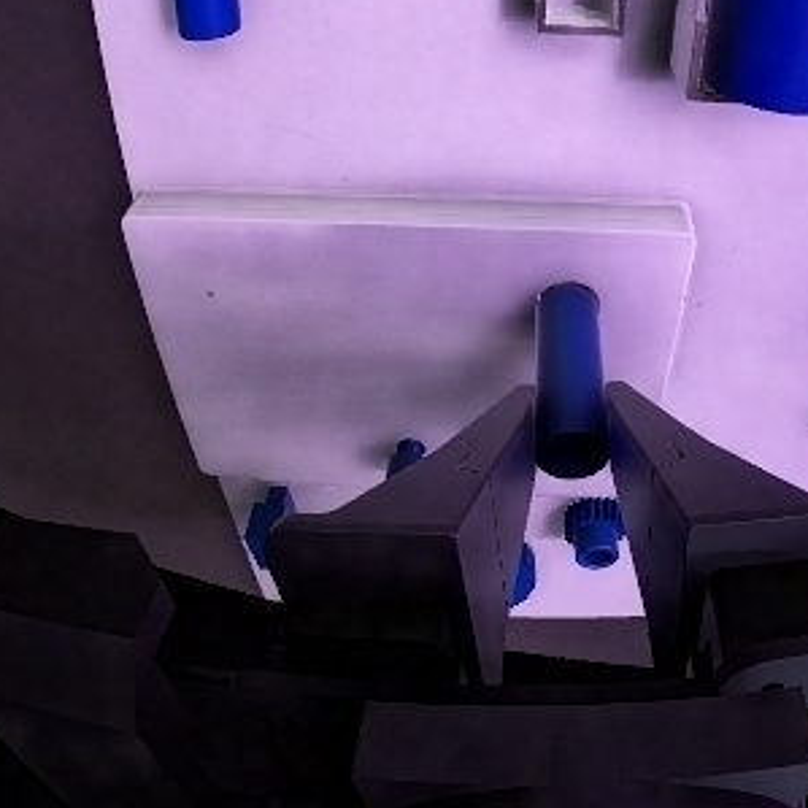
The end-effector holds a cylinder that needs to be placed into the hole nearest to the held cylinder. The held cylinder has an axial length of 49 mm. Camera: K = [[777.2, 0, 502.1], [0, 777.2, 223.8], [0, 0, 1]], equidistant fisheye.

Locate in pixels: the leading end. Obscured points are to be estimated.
[566, 308]

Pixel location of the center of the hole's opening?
[567, 308]

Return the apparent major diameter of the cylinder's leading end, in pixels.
62 px

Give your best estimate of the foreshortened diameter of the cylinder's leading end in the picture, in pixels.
48 px

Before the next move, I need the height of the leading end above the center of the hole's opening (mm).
3.7 mm

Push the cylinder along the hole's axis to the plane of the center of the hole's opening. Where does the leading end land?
[566, 299]

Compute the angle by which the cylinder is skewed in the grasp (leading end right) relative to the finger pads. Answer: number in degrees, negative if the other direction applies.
0

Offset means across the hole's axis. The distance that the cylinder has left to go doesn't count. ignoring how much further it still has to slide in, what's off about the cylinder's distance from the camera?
it's too close

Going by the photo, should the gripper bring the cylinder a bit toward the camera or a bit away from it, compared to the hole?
A bit away from the camera, 3.0 mm.

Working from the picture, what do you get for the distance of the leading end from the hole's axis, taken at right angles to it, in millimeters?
3.0 mm
